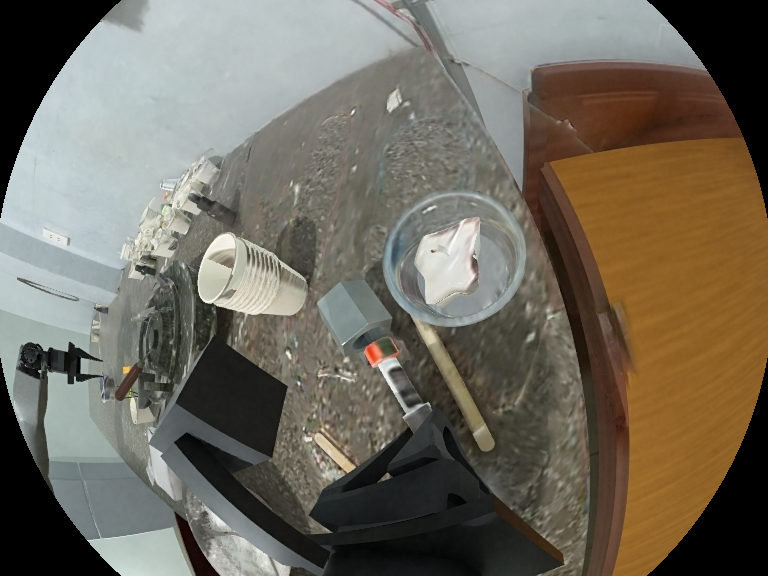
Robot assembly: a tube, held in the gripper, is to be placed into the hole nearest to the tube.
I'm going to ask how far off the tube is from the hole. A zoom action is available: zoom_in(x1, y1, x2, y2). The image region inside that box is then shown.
zoom_in(330, 300, 500, 470)
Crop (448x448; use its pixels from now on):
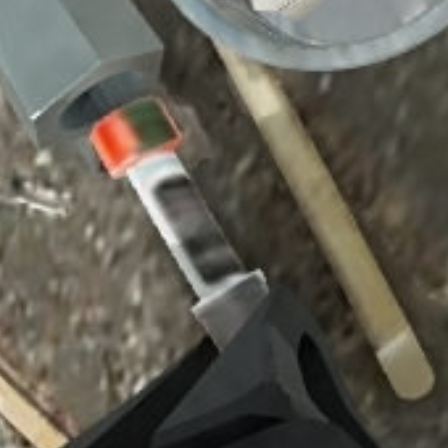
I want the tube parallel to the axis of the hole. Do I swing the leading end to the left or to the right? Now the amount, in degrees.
left, 4.4°
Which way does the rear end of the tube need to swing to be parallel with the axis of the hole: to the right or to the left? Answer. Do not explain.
right
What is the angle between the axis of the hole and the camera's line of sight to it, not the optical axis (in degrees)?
70.2°
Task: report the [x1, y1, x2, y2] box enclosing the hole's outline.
[58, 70, 140, 130]
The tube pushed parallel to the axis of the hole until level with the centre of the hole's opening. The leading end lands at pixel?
(118, 108)
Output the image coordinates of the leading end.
(123, 115)
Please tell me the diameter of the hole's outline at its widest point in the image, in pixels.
96 px
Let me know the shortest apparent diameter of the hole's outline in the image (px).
33 px
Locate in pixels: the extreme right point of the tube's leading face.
(157, 95)
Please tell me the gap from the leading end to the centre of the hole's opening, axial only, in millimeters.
2 mm
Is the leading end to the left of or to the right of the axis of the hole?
right
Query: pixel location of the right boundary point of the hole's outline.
(140, 74)
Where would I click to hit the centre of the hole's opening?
(100, 101)
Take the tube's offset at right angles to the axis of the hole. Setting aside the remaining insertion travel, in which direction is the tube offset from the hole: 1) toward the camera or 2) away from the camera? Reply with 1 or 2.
2
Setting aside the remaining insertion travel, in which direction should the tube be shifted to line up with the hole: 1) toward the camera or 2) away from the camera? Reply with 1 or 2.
1
